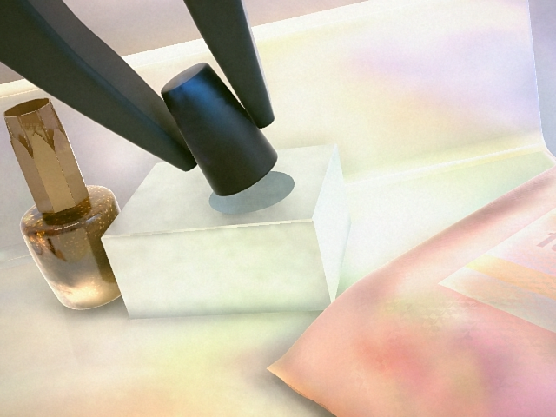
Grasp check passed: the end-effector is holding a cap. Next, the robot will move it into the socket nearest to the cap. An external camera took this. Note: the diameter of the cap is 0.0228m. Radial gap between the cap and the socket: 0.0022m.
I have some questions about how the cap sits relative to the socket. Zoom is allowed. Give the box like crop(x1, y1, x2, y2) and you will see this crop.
crop(60, 0, 320, 260)
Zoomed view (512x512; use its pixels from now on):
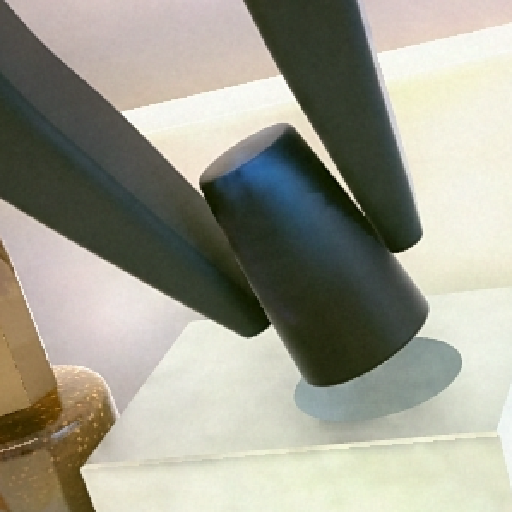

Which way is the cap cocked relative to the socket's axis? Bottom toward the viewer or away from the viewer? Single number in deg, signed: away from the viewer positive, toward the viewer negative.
-3

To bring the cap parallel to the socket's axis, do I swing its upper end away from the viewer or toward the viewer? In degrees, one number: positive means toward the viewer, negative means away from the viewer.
3
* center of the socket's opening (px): (377, 377)
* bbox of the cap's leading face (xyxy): [305, 298, 431, 389]
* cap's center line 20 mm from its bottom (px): (299, 239)
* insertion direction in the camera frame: [0.21, 0.86, 0.46]
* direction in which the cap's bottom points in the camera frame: [0.49, 0.77, 0.41]
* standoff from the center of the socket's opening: 6.2 mm
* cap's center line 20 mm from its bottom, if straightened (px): (337, 225)
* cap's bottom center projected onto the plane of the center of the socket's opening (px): (376, 378)
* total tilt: 18°
